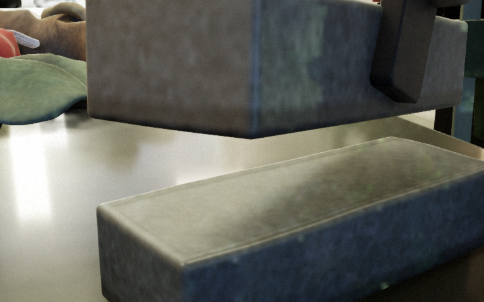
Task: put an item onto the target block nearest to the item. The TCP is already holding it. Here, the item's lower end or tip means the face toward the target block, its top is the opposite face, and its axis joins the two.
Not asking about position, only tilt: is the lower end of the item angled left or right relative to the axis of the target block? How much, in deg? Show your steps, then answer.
Lower end at [311, 112]
20 mm back along its center line: [314, 43]
If it were straight, that would be at [312, 43]
The difference has a component of 1.7 px right
At about 3.51 px/mm, that's 1.7 / 3.51 = 0.5 mm
Its top leans asin(0.5 / 20) = 1° that way, so its lower end points left
So: Left, 1°

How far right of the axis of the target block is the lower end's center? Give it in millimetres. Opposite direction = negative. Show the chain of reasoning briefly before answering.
Lower end at [311, 112], target block at [317, 180]
Gap along the axis ≈ 22.5 mm
Pushed straight on, it lands at [310, 184]
Its miss has a component of 7.1 px left
Scale that way ≈ 3.28 px/mm
Offset = 7.1 / 3.28 = 2.2 mm
So: -2.2

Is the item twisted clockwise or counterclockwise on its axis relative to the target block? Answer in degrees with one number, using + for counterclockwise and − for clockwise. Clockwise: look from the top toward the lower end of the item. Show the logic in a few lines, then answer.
Across its lower end, its midline runs from [244, 106] to [390, 119]
Matched to the target block, that would run from [260, 105] to [375, 120]
So it's rolled about 17° counterclockwise
So: 17

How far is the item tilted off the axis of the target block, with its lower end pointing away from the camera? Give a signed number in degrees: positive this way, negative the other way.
-6

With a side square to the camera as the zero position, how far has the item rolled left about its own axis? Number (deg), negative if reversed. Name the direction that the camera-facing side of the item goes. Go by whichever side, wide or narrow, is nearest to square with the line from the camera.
30

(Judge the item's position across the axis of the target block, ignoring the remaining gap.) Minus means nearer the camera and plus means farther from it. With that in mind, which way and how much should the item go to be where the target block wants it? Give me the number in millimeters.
+3.8 mm

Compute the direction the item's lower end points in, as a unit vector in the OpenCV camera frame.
[-0.03, 0.99, 0.16]

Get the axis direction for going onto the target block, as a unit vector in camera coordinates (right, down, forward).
[0.01, 0.96, 0.26]

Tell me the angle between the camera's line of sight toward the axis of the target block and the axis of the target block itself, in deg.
72°

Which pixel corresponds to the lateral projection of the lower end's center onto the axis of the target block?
[318, 109]
